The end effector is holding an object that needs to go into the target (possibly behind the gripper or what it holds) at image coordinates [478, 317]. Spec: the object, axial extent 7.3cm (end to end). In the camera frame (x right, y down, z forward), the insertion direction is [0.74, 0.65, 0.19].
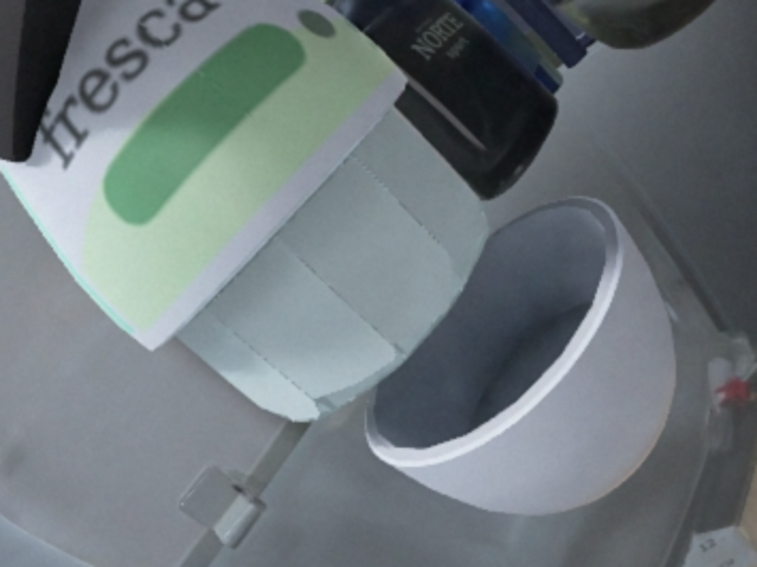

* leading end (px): (373, 304)
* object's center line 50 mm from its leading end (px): (137, 81)
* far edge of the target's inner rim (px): (436, 288)
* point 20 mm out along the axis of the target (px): (388, 232)
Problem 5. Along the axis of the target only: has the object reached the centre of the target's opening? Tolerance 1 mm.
no
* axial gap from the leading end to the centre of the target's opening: 13.5 mm
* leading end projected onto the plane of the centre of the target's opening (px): (433, 356)
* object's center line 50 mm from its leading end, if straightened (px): (132, 94)
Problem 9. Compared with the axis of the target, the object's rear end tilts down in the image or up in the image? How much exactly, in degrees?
up, 2°
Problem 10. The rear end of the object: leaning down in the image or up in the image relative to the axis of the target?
up
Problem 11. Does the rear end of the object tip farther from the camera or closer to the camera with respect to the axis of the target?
closer
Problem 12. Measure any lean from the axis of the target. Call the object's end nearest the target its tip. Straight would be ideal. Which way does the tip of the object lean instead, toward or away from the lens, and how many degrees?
Away from the lens, 3°
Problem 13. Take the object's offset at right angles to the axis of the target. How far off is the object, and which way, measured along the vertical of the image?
9.6 mm toward the bottom
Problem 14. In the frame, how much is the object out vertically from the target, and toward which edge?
9.6 mm, toward the bottom edge
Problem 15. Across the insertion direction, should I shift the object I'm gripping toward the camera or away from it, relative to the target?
I should shift it toward the camera.
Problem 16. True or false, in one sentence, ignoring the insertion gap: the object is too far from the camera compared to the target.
True, it is too far from the camera.
